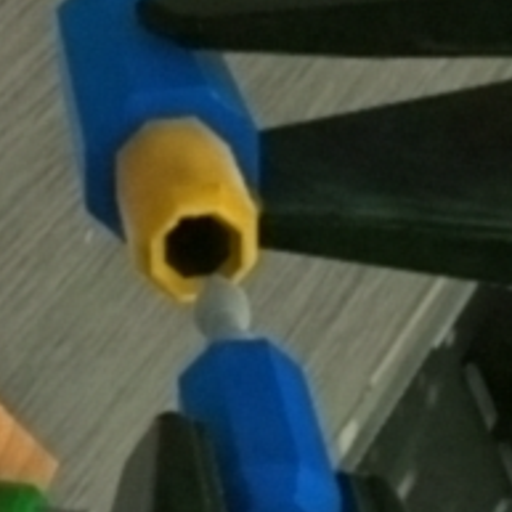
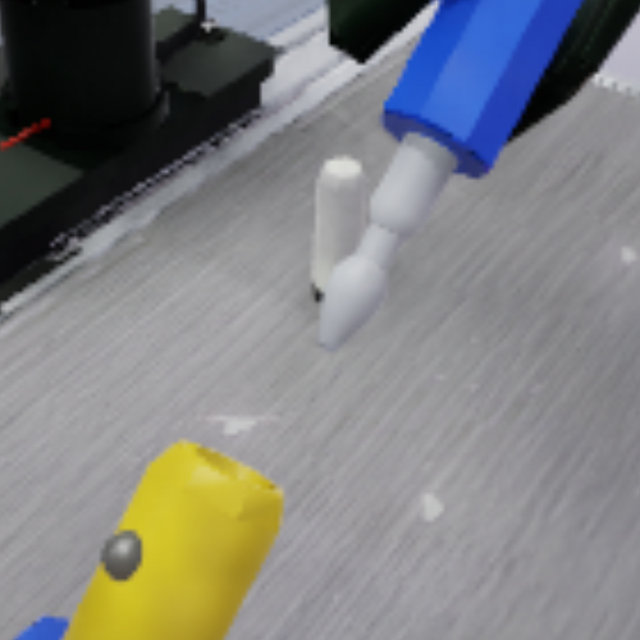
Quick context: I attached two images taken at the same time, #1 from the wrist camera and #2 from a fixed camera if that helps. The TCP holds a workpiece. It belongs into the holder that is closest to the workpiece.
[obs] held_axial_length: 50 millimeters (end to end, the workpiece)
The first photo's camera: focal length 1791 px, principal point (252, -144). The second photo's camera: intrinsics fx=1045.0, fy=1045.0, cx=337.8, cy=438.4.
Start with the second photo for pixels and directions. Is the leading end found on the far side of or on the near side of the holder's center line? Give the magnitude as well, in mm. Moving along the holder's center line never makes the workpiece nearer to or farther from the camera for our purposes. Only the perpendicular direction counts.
Near side, 2.2 mm
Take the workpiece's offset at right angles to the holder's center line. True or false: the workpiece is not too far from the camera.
True
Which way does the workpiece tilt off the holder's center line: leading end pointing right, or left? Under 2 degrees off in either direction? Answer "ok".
ok
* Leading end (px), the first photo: (214, 282)
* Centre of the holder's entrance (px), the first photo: (199, 252)
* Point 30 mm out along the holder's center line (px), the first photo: (248, 445)
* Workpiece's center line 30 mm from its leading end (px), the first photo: (264, 499)
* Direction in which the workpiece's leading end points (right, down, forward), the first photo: [-0.13, -0.24, 0.96]
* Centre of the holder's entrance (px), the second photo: (231, 468)
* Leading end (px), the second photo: (324, 348)
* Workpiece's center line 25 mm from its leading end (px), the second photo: (484, 52)
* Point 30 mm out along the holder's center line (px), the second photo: (409, 119)
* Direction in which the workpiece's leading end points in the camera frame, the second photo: [-0.47, 0.88, 0.02]
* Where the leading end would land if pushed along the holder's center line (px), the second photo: (255, 484)
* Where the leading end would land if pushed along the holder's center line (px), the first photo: (198, 220)
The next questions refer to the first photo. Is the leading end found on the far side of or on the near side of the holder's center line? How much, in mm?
Near side, 3.0 mm
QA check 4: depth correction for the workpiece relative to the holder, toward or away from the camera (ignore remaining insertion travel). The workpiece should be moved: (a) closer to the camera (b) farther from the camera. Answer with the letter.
b
